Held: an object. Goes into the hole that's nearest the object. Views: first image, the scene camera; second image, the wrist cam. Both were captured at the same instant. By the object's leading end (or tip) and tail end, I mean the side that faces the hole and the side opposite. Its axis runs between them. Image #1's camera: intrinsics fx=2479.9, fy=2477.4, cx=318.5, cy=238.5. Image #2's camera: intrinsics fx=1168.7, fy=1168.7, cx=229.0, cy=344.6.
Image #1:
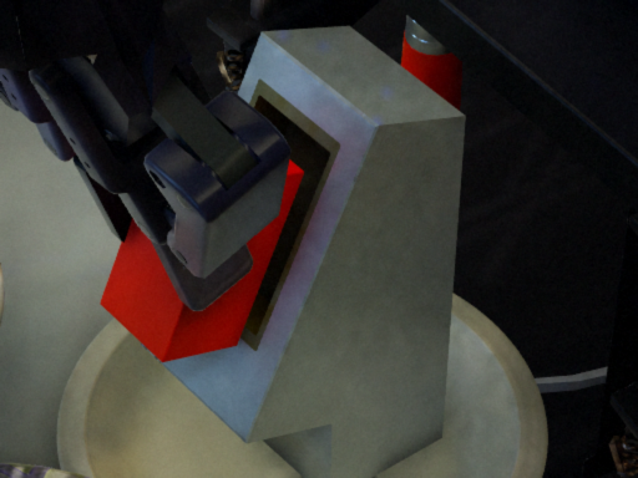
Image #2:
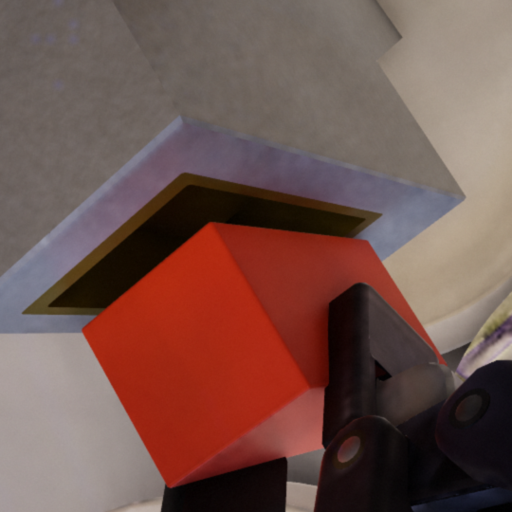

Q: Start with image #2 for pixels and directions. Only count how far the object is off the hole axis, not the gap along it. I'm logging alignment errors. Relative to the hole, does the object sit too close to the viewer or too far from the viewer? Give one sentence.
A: It sits too far from the viewer.
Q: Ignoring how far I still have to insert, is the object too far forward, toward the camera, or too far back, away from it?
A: It's too far back.
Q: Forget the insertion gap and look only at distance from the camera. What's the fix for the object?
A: Move it toward the camera.
